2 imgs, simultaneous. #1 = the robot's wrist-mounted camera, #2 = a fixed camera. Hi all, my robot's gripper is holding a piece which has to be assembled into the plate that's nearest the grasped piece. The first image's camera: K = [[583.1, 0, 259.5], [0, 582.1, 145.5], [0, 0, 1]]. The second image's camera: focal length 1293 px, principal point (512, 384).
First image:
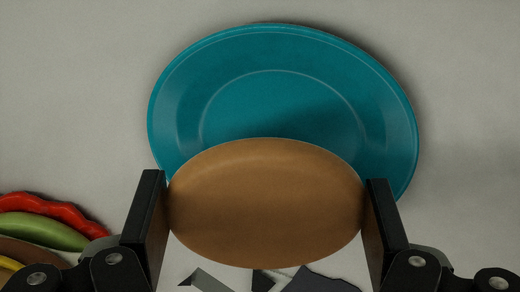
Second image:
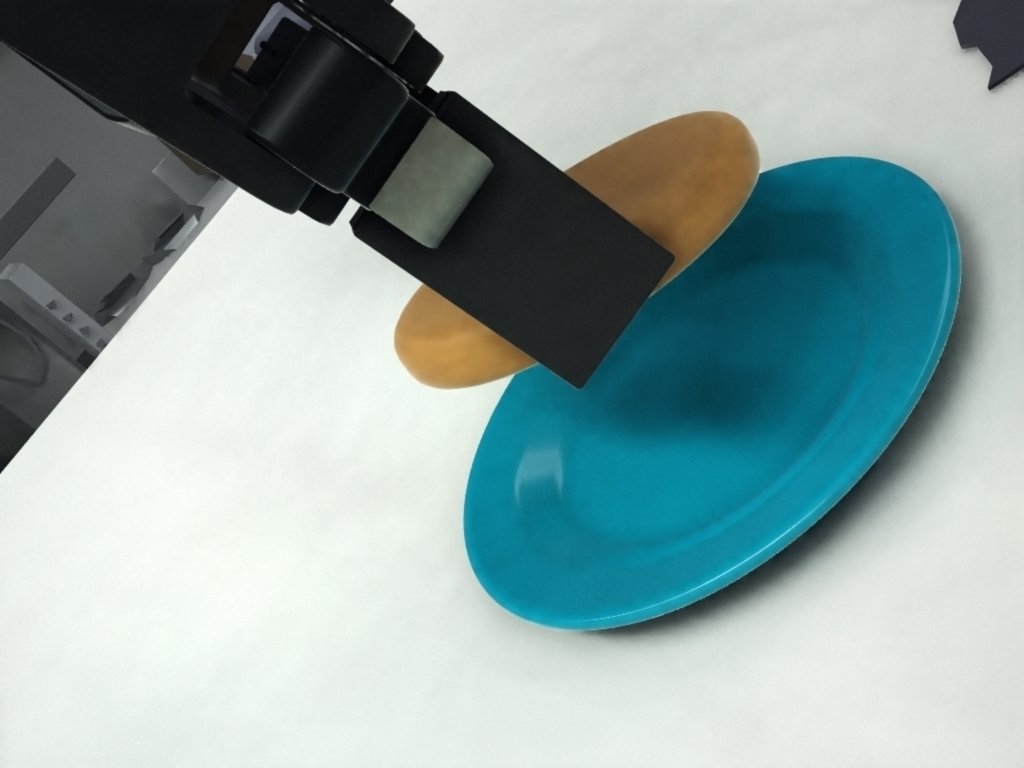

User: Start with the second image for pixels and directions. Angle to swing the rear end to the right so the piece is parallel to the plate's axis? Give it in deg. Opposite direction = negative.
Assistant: -9.5
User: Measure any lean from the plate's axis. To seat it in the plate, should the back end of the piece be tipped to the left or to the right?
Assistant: left
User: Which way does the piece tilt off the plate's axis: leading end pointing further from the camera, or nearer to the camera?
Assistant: nearer
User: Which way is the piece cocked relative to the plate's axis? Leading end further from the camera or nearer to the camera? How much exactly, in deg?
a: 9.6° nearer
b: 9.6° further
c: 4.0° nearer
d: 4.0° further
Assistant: a
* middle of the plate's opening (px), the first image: (277, 148)
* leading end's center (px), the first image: (265, 197)
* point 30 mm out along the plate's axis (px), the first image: (264, 206)
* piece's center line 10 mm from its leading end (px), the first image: (265, 223)
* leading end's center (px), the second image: (587, 271)
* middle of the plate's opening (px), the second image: (682, 371)
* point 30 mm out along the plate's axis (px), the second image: (572, 255)
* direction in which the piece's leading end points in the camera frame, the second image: [0.55, 0.78, 0.30]
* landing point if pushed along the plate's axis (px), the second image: (683, 372)
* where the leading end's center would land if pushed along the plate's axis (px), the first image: (276, 148)
